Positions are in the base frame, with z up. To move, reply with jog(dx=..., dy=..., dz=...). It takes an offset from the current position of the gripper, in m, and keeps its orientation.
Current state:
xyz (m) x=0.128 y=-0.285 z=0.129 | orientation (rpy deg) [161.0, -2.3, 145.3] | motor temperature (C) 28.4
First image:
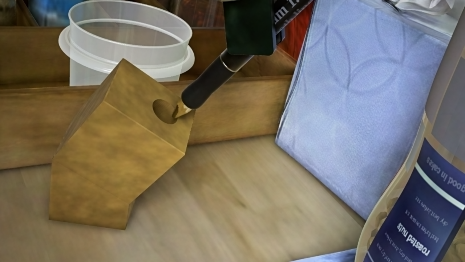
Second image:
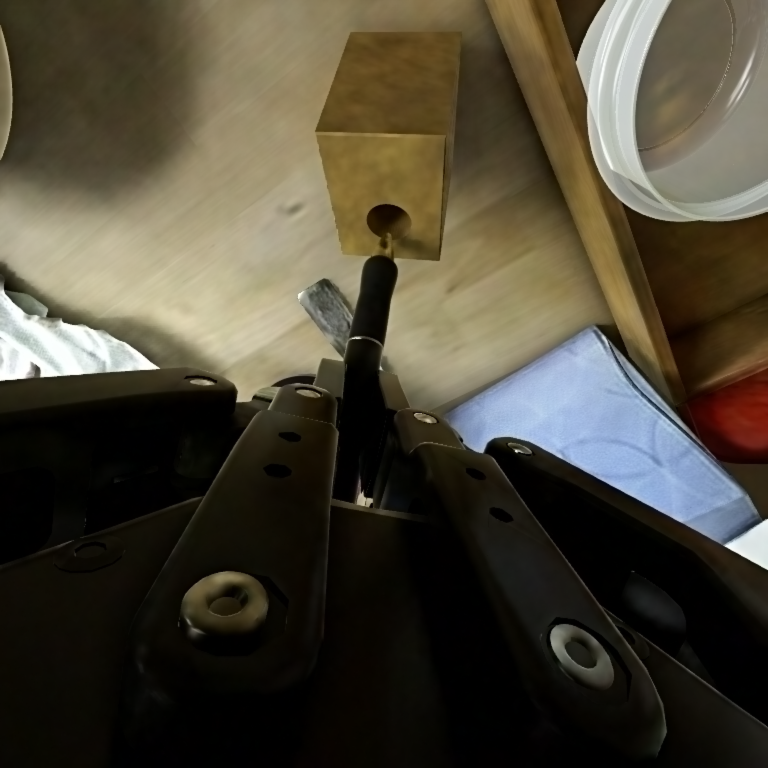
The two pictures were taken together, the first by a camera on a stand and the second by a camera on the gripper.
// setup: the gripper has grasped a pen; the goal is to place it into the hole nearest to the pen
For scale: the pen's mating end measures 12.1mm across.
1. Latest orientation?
[161.0, -2.3, 145.3]

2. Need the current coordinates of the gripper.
x=0.128 y=-0.285 z=0.129

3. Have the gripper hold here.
jog(dx=0.000, dy=0.000, dz=0.000)
